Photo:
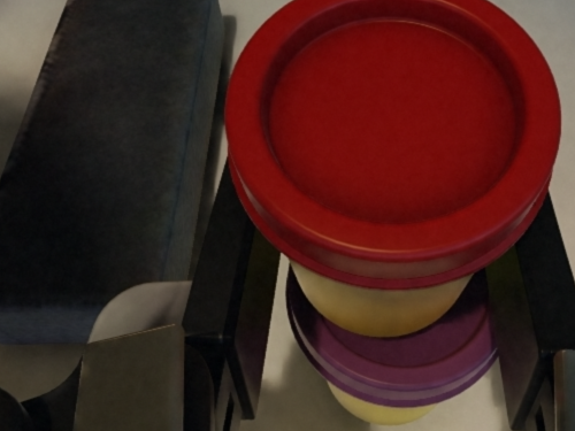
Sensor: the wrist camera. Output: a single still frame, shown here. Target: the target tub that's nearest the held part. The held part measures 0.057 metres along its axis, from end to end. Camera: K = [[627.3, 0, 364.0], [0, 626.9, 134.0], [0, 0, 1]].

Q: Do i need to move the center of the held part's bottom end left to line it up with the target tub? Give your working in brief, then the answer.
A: Leading end at [381, 247], target tub at [402, 270]
Gap along the axis ≈ 4.0 mm
Pushed straight on, it lands at [380, 255]
Its miss has a component of 23.0 px left
Scale that way ≈ 4.84 px/mm
Offset = 23.0 / 4.84 = 4.8 mm
Answer: no
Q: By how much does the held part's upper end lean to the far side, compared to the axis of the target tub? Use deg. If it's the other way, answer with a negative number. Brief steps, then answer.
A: If it were straight, the held part would be seen about 26° from end-on
It's seen about 19° from end-on
Its upper end leans 26 - 19 = 7° to the near side, so its leading end points to the far side
Answer: -7
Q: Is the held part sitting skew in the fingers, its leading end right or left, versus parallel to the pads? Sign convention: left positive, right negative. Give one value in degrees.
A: +1
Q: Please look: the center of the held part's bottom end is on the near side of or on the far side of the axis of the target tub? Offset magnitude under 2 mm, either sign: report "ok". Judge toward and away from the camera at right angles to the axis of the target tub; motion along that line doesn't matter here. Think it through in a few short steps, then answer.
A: Leading end at [381, 247], target tub at [402, 270]
Gap along the axis ≈ 4.0 mm
Pushed straight on, it lands at [380, 255]
Its miss has a component of 11.8 px to the far side
Scale that way ≈ 4.46 px/mm
Offset = 11.8 / 4.46 = 2.6 mm
Answer: far side
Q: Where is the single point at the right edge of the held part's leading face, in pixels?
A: [470, 259]
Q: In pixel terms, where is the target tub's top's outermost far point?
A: [413, 175]
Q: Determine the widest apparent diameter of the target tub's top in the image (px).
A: 232 px
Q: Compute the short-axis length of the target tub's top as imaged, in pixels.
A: 213 px
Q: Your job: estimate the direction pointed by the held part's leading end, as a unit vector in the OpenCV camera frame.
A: [0.00, 0.49, 0.87]
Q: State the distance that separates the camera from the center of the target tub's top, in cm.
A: 13.2 cm
